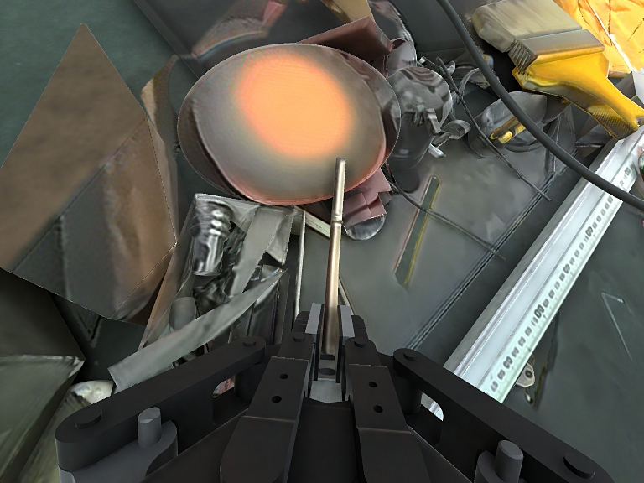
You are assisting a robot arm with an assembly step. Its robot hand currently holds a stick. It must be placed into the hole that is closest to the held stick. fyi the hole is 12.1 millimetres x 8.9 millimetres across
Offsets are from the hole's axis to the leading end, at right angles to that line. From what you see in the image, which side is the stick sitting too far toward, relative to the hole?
The right
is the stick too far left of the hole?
no
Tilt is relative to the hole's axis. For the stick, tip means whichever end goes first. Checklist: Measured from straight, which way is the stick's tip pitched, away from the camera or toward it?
The tip is pitched 4° toward the camera.
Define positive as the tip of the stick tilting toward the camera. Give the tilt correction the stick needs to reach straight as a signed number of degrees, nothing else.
-4
